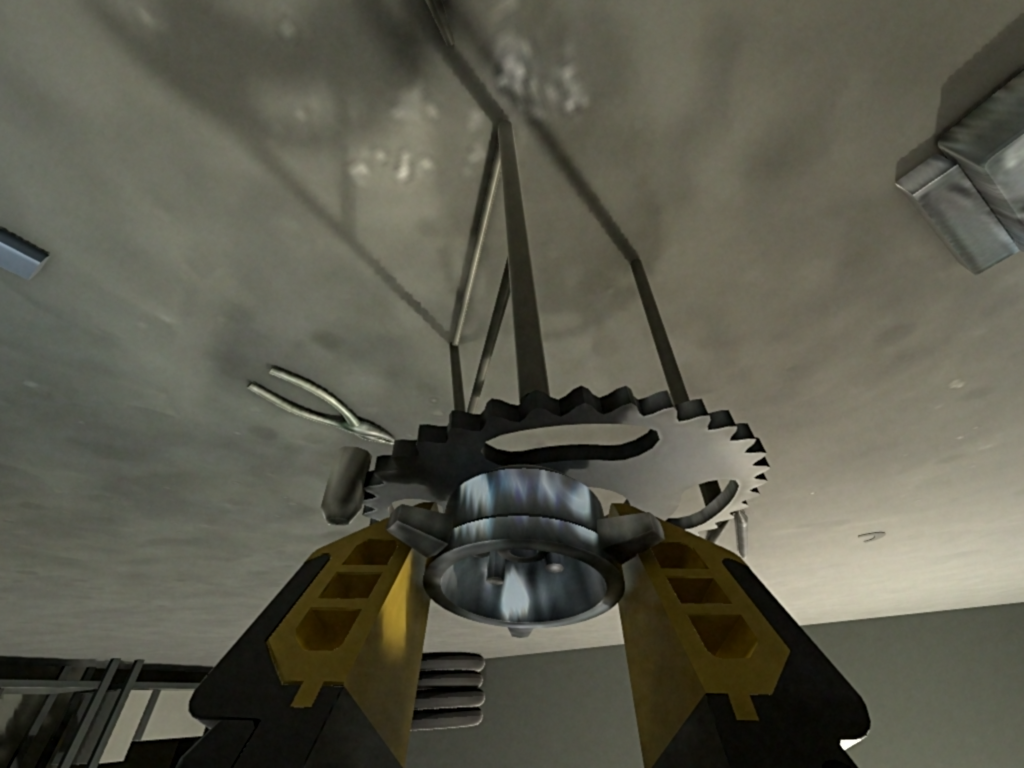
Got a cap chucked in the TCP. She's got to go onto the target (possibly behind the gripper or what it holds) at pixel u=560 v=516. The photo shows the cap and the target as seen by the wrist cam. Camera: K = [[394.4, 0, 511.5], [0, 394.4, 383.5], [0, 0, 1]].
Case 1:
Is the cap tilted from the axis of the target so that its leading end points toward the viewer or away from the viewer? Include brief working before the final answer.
If it were straight, the cap would be seen about 67° from end-on
It's seen about 56° from end-on
Its back end leans 67 - 56 = 11° toward the viewer, so its leading end points away from the viewer
Answer: Away

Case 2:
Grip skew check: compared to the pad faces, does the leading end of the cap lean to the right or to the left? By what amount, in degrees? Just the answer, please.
Right, 1 degree

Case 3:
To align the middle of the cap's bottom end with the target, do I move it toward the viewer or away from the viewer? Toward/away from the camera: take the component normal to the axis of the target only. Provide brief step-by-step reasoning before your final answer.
Leading end at (524, 502), target at (560, 516)
Gap along the axis ≈ 7.0 mm
Pushed straight on, it lands at (522, 483)
Its miss has a component of 36.2 px toward the viewer
Scale that way ≈ 1.04 px/mm
Offset = 36.2 / 1.04 = 34.8 mm
Answer: Away

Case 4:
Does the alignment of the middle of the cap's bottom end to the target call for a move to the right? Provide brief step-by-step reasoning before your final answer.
Leading end at (524, 502), target at (560, 516)
Gap along the axis ≈ 7.0 mm
Pushed straight on, it lands at (522, 483)
Its miss has a component of 33.9 px to the left
Scale that way ≈ 2.61 px/mm
Offset = 33.9 / 2.61 = 13.0 mm
Answer: Yes

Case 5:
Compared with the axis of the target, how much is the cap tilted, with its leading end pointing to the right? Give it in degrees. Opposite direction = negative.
4

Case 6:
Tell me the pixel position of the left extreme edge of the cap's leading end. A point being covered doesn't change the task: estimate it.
(461, 504)

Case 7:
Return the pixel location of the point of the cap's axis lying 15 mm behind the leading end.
(523, 544)

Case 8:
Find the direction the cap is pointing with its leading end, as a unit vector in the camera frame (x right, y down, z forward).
[0.04, -0.64, 0.77]

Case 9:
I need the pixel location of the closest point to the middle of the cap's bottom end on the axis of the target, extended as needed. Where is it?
(562, 533)
